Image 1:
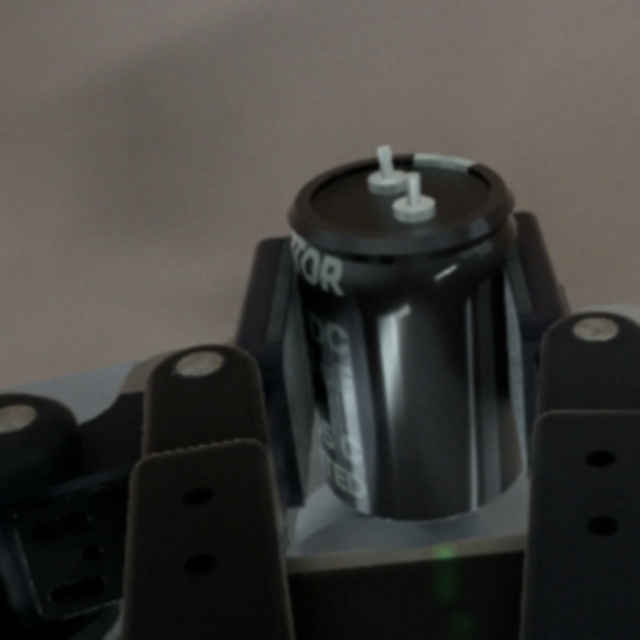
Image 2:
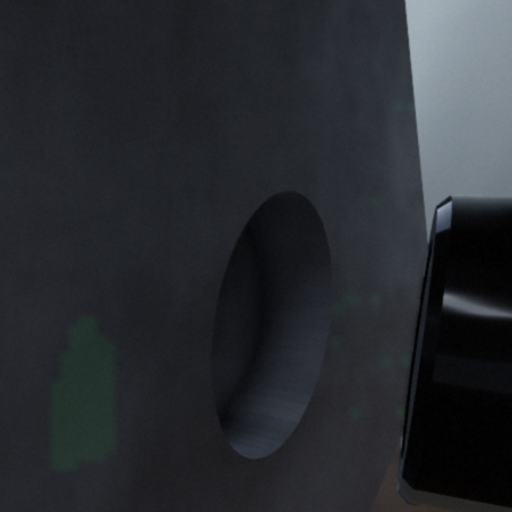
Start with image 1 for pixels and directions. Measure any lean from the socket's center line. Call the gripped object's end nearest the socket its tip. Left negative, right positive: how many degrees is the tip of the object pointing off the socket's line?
15°
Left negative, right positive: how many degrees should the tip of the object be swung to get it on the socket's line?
-15°
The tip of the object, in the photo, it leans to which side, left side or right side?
right
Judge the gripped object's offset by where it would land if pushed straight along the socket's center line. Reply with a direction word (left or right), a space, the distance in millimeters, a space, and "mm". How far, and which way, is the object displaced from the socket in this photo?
right 2 mm
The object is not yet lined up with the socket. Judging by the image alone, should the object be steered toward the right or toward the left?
Toward the left
